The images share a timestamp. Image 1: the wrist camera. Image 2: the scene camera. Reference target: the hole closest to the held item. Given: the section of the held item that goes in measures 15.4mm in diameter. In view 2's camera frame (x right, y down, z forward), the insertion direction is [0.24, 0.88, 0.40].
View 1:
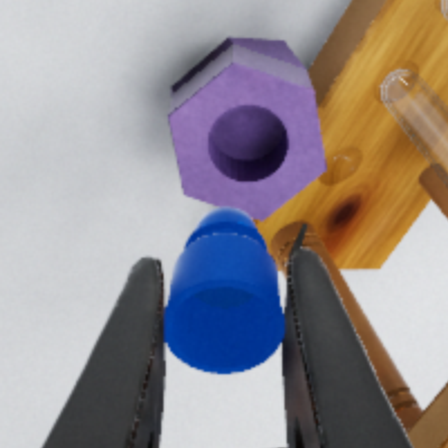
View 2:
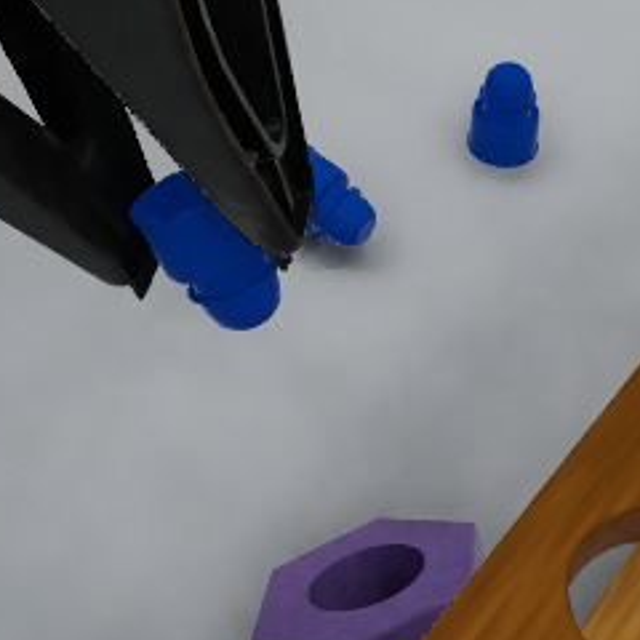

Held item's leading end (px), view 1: (226, 225)
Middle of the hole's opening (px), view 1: (248, 143)
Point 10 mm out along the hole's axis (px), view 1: (249, 162)
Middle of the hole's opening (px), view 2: (366, 576)
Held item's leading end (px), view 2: (252, 317)
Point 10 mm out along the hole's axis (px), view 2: (345, 518)
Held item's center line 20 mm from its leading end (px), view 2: (189, 188)
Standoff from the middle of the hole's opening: 41.3 mm
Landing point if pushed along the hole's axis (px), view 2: (344, 569)
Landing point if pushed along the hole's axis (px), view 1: (228, 131)

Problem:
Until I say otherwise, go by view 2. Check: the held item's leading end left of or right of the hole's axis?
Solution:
Left

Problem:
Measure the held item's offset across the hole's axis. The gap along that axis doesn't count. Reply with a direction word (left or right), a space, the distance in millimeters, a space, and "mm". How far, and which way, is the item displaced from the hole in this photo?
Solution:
left 2.8 mm

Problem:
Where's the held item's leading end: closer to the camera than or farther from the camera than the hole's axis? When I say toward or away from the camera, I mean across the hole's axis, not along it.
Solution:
Farther

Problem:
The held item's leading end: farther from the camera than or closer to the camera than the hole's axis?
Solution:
Farther

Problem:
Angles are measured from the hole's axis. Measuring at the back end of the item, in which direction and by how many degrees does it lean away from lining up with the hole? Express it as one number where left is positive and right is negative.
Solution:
+6°

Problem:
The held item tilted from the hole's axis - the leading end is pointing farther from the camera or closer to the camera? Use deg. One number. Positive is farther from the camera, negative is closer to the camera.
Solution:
11

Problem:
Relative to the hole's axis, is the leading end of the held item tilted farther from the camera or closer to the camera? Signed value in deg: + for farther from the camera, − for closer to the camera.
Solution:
11
